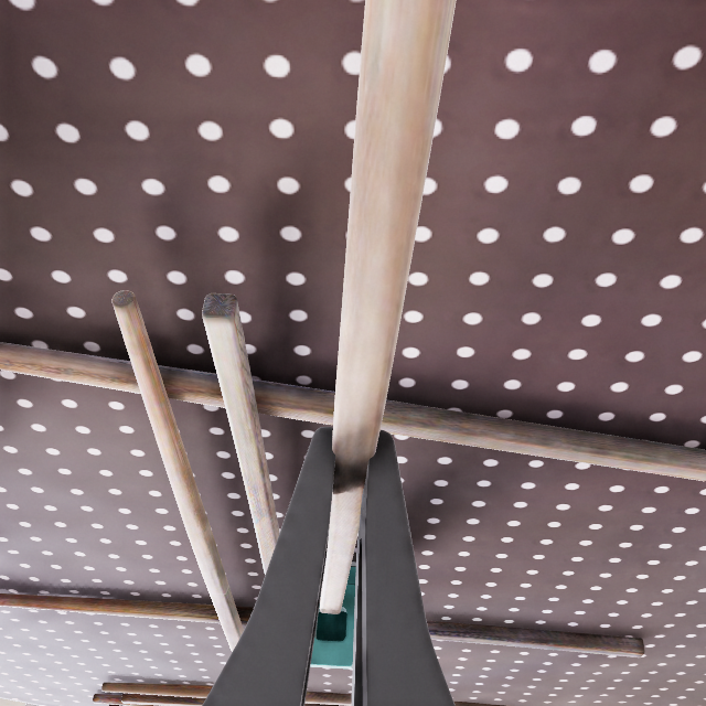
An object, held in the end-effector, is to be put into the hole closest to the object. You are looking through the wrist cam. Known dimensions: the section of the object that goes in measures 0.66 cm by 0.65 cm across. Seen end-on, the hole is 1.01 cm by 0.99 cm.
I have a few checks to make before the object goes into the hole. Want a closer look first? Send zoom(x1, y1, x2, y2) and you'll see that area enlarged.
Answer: zoom(270, 530, 420, 680)
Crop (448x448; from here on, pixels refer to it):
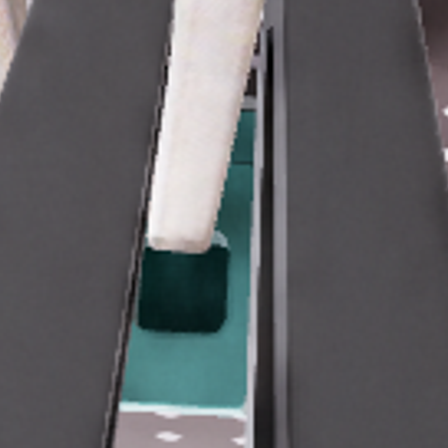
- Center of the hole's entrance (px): (179, 279)
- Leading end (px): (181, 219)
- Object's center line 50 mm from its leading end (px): (195, 106)
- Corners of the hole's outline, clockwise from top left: (134, 225), (230, 230), (225, 335), (126, 329)
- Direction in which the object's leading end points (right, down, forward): [-0.05, 0.46, 0.88]
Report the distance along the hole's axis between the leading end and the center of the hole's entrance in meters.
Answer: Hard to tell when looking along the axis: roughly 0.0000 to 0.0220 m. A look from the side would settle it.
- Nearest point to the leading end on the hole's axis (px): (178, 278)
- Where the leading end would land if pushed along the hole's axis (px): (181, 221)
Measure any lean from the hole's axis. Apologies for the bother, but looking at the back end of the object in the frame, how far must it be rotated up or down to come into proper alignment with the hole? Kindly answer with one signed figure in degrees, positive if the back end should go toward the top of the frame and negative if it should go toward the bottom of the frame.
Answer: -5°
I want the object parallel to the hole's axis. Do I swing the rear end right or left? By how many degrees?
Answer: Left, 4°
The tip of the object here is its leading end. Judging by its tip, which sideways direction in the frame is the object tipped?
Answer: Left
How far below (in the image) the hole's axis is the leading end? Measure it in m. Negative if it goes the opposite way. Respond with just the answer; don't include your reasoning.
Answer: -0.0057
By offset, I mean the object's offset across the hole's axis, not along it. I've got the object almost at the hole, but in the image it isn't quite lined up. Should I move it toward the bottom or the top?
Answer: bottom
